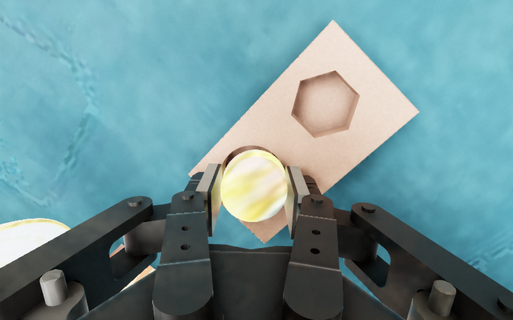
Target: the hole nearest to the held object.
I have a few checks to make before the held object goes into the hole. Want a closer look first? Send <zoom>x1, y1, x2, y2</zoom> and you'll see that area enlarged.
<zoom>180, 130, 310, 260</zoom>
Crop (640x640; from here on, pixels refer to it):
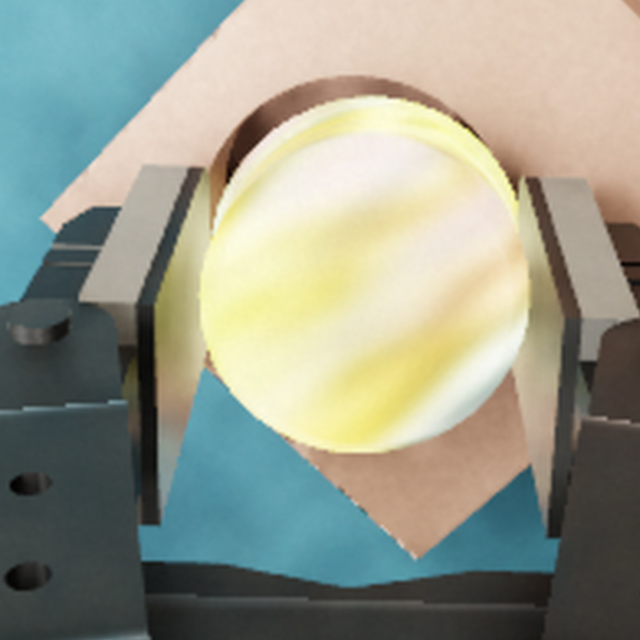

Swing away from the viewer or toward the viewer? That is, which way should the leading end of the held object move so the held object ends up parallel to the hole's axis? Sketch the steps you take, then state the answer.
If it were straight, the held object would be seen about 22° from end-on
It's seen about 14° from end-on
Its tail end leans 22 - 14 = 8° toward the viewer, so its leading end points away from the viewer
Answer: toward

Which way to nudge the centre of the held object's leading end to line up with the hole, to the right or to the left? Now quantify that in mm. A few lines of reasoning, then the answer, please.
Leading end at [366, 246], hole at [352, 227]
Gap along the axis ≈ 3.9 mm
Pushed straight in, it lands at [370, 234]
Its miss has a component of 19.0 px to the right
Scale that way ≈ 8.58 px/mm
Offset = 19.0 / 8.58 = 2.2 mm
Answer: left, 2.2 mm

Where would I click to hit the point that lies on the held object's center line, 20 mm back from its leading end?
[362, 293]

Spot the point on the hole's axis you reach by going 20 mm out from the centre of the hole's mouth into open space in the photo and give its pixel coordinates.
[326, 293]

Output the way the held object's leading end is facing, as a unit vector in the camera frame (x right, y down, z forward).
[0.01, -0.17, 0.99]

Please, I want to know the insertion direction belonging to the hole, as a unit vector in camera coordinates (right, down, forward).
[0.12, -0.29, 0.95]

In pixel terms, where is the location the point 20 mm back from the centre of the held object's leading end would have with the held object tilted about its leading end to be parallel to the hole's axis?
[340, 316]
